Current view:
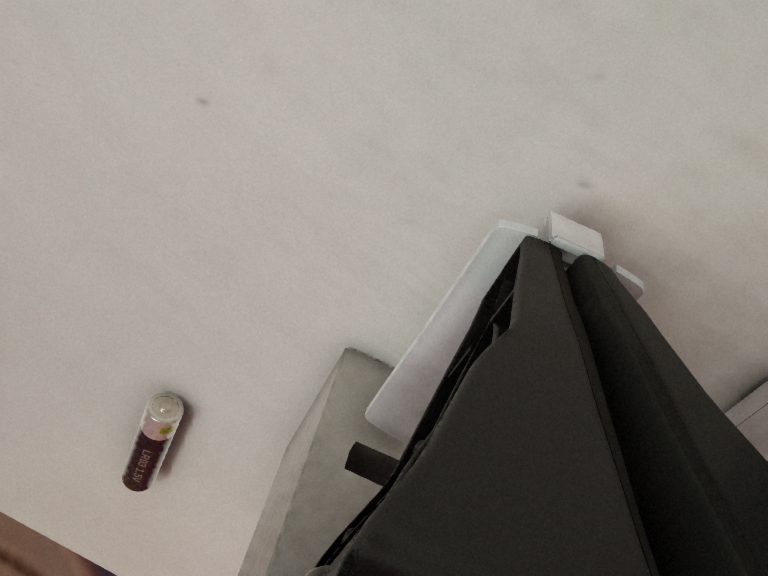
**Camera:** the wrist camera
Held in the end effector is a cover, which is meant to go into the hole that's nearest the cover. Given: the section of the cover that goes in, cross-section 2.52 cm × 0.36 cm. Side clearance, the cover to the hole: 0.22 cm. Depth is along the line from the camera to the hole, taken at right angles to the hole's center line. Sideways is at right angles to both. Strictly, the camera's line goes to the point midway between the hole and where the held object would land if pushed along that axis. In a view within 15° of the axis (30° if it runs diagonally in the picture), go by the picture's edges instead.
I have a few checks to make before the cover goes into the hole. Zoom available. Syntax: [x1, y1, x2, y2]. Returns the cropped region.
[230, 116, 690, 576]
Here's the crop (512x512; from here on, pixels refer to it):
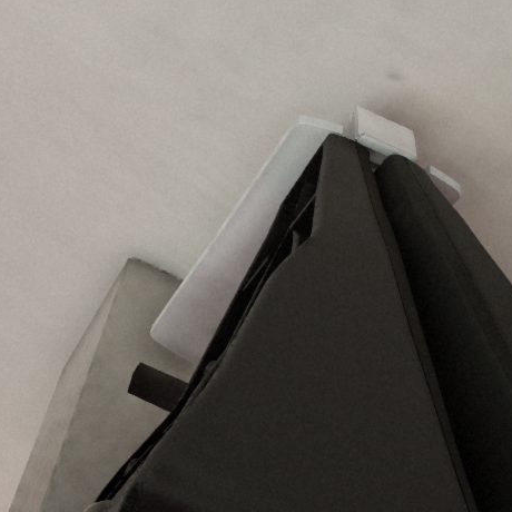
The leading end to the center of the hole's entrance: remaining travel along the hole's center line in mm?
14 mm
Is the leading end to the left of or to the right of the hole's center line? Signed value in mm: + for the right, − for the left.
-4
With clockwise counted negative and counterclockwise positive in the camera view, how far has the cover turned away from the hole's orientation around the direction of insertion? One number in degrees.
+2.0°
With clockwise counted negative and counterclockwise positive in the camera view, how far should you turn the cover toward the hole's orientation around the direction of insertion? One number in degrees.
-2.0°
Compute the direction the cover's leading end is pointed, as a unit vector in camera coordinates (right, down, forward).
[-0.36, 0.61, 0.71]
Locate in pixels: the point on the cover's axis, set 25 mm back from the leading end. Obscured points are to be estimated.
x=264, y=292
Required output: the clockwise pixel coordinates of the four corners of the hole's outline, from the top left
x=136, y=360, x=268, y=418, x=263, y=453, x=126, y=394
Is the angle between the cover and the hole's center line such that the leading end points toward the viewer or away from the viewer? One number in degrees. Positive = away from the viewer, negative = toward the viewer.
2.9
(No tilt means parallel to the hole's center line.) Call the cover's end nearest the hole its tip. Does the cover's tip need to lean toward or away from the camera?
It needs to lean toward the camera.
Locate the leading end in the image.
x=206, y=363
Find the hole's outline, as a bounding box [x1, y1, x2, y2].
[126, 360, 268, 453]
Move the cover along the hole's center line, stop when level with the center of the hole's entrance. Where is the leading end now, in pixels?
x=178, y=397
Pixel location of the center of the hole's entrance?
x=199, y=406
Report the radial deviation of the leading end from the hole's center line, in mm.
5 mm
